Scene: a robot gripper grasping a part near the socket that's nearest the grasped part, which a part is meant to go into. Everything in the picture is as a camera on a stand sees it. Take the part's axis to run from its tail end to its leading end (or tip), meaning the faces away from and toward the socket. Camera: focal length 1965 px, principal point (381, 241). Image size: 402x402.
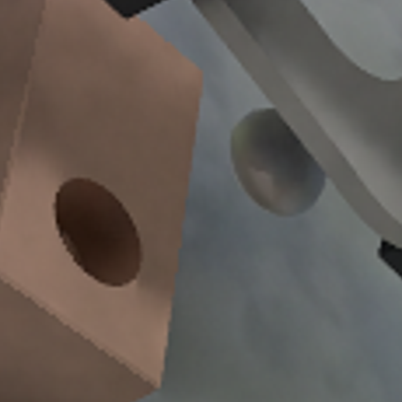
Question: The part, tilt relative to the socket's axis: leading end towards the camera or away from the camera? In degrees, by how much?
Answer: 0°
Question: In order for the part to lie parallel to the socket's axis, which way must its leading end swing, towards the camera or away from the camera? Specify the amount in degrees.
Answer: 0°
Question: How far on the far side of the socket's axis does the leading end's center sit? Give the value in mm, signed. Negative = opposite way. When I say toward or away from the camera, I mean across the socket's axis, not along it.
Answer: -1.4
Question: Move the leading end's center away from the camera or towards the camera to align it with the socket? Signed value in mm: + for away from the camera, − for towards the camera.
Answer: 1.4
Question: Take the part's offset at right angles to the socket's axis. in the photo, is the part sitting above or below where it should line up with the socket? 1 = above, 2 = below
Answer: 2
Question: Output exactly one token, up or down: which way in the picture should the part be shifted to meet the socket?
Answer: up
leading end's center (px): (252, 176)
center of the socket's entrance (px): (98, 231)
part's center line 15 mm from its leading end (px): (356, 116)
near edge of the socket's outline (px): (66, 250)
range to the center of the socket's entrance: 23.2 cm
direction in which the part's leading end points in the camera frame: [-0.77, 0.41, 0.48]
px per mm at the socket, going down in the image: 8.6
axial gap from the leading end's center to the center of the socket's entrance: 22.8 mm
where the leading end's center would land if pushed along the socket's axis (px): (108, 261)
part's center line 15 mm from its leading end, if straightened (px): (355, 116)
